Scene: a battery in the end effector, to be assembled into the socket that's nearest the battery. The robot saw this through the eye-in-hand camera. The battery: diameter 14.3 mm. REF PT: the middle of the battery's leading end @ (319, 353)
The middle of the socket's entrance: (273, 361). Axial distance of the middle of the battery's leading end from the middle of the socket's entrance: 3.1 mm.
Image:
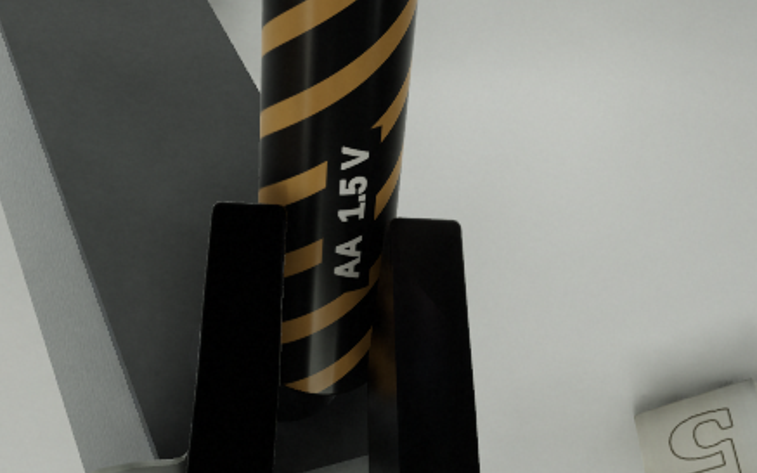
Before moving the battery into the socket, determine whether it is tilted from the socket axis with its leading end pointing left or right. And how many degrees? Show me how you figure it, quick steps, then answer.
Leading end at (319, 353)
30 mm back along its center line: (332, 128)
If it were straight, that would be at (380, 164)
The difference has a component of 57.0 px left
At about 10.31 px/mm, that's 57.0 / 10.31 = 5.5 mm
Its rear end leans asin(5.5 / 30) = 11° that way, so its leading end points right
Answer: 11° right
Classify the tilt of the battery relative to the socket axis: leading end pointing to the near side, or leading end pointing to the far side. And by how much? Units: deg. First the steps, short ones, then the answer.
Leading end at (319, 353)
30 mm back along its center line: (332, 128)
If it were straight, that would be at (380, 164)
The difference has a component of 26.3 px to the far side
At about 6.69 px/mm, that's 26.3 / 6.69 = 3.9 mm
Its rear end leans asin(3.9 / 30) = 7° that way, so its leading end points to the near side
Answer: 7° to the near side
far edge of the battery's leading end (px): (331, 313)
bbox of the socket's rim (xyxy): [204, 306, 342, 421]
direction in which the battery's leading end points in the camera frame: [-0.01, 0.84, 0.55]
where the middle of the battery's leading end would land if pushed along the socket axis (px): (314, 369)
